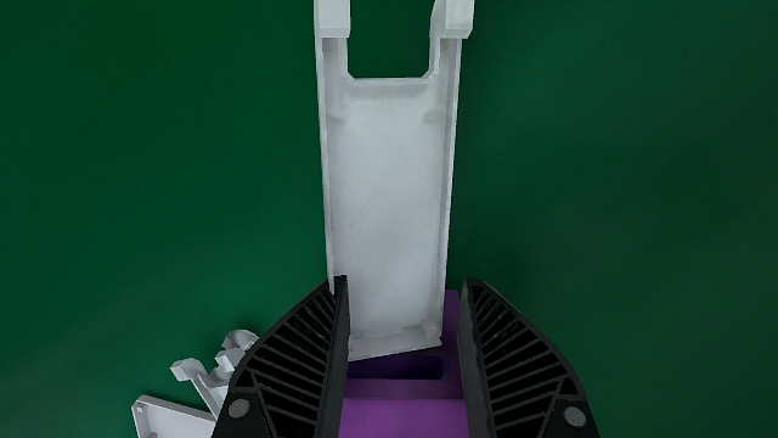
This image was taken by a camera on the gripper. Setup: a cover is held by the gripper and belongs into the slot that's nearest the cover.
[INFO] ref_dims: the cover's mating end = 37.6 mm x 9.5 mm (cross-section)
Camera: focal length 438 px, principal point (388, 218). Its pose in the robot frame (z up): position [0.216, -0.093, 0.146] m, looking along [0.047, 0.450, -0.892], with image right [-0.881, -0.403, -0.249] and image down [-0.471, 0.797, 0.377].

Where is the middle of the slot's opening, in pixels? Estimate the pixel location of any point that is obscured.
(385, 366)

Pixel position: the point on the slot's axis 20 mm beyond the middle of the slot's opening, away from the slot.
(385, 316)

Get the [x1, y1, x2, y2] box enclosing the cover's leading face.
[331, 328, 441, 362]

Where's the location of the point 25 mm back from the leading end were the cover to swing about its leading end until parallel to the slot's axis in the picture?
(389, 281)

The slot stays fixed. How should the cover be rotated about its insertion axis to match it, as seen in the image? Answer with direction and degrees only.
clockwise 15 degrees

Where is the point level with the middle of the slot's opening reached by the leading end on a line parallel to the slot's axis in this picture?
(388, 354)

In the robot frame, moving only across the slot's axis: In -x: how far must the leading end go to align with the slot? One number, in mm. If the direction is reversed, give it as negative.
0.5

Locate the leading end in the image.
(388, 345)

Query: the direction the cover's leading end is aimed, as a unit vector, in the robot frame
[-0.41, 0.91, -0.01]

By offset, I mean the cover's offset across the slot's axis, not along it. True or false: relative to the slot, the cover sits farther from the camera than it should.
True

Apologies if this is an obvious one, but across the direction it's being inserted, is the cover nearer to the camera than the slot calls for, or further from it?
further

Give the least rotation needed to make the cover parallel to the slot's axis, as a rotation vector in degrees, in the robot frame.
[0, 0, 0]

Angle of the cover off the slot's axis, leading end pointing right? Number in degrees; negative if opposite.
0

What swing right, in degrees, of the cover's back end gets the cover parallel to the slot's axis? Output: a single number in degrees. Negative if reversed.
0

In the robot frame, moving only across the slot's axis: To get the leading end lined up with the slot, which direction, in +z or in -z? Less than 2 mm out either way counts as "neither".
+z

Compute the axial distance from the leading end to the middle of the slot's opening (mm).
3.9 mm

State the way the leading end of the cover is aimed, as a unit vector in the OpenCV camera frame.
[-0.01, 0.92, 0.40]

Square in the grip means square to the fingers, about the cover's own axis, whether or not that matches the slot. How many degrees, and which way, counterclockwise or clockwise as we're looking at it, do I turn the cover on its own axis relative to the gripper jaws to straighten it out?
17 degrees clockwise

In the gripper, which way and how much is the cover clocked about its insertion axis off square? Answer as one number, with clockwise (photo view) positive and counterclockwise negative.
-17°

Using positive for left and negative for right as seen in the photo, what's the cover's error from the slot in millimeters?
-1.0 mm

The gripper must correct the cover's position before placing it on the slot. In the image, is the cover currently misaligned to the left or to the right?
To the right

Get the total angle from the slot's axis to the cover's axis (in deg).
0°
